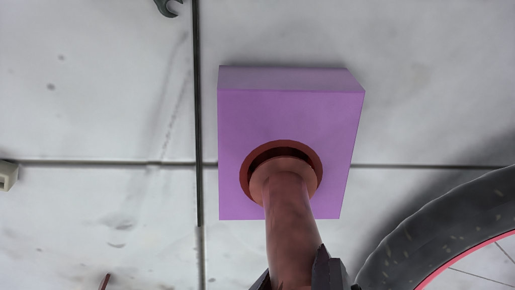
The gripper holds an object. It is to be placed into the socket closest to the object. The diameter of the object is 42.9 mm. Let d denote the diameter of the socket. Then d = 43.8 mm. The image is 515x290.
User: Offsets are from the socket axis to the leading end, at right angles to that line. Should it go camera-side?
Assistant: Yes.
